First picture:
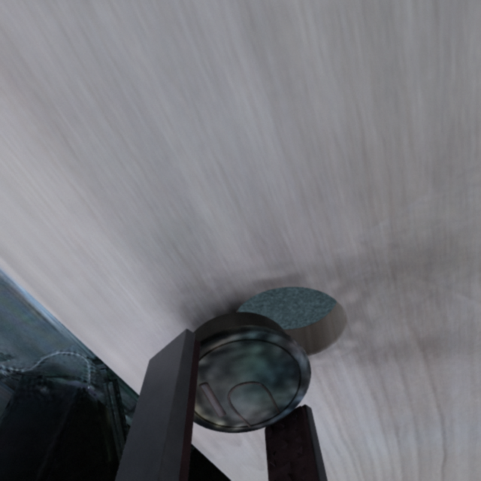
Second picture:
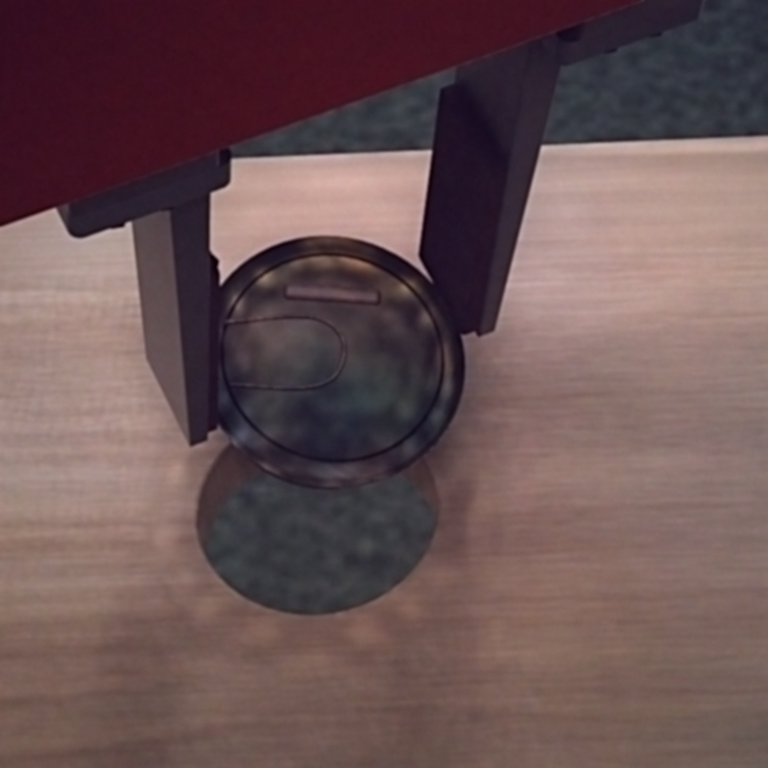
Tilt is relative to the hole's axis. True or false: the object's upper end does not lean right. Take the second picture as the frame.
false

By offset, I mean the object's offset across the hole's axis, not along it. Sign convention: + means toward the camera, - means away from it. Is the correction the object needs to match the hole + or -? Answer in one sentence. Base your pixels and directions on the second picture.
The correction is +.

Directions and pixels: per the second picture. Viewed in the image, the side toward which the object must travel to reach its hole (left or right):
Left

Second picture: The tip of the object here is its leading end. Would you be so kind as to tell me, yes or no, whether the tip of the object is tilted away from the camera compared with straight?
Yes

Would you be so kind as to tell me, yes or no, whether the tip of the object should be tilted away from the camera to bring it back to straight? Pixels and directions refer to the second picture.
No
